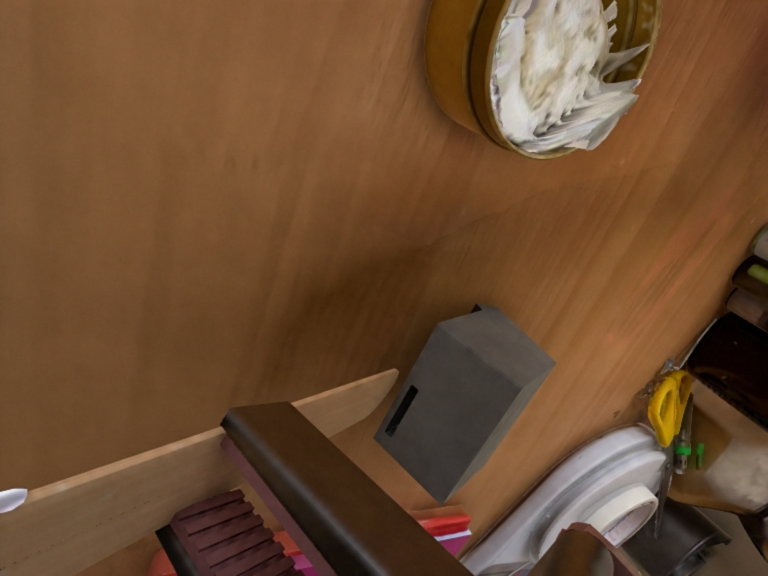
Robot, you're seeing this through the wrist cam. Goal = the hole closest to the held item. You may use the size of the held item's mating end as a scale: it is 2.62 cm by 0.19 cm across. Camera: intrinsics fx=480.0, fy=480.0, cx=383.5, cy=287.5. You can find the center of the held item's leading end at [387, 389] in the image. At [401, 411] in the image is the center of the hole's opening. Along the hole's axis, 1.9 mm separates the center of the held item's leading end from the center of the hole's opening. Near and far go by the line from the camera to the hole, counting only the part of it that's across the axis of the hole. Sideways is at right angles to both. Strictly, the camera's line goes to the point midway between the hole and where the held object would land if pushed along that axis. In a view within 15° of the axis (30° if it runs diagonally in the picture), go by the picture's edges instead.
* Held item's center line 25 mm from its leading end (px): [366, 399]
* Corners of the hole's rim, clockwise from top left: [411, 383], [419, 390], [390, 438], [384, 431]
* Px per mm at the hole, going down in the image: 2.4
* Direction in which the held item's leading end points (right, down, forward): [0.34, 0.05, 0.94]
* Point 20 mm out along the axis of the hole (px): [374, 426]
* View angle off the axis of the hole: 38°
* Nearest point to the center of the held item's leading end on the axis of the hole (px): [398, 413]
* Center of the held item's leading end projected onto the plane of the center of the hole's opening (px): [390, 388]

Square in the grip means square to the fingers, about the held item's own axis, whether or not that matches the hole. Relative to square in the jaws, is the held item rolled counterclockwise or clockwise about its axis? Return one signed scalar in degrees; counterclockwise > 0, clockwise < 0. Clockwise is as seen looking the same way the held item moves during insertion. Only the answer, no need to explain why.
0

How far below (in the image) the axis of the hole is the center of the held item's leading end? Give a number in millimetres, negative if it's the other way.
-10.9

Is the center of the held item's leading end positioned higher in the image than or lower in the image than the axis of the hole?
Higher

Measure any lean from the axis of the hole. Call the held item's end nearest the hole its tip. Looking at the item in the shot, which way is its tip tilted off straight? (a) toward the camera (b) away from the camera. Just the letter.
b
